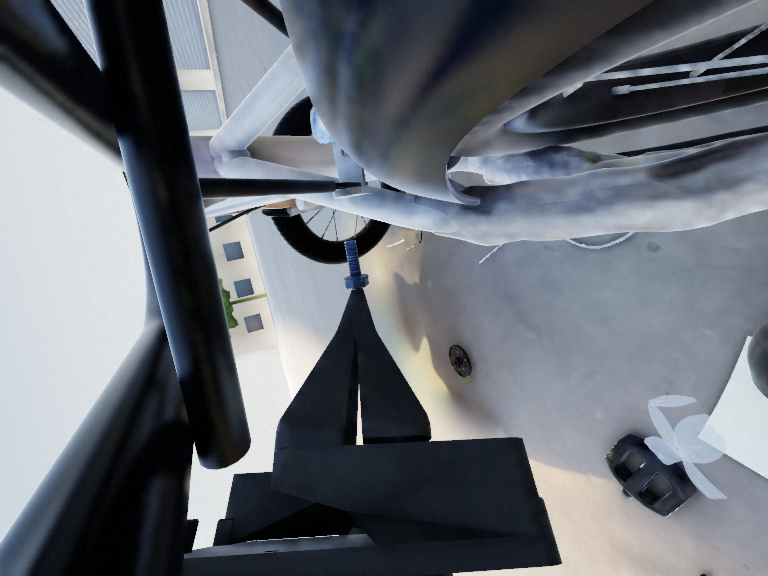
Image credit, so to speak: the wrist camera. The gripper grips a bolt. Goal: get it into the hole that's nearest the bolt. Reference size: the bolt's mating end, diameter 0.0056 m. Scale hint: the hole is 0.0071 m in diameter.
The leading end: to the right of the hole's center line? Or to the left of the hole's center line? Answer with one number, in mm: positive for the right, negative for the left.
-2
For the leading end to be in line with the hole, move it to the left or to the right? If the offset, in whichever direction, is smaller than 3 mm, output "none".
none
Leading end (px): (349, 241)
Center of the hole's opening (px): (347, 195)
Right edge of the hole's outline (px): (355, 194)
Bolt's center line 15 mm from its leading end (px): (355, 272)
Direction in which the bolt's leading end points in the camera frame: [-0.15, -0.96, -0.24]
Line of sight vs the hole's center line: 87°
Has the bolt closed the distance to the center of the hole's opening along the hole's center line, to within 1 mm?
No
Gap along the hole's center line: 20 mm
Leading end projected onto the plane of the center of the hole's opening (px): (342, 196)
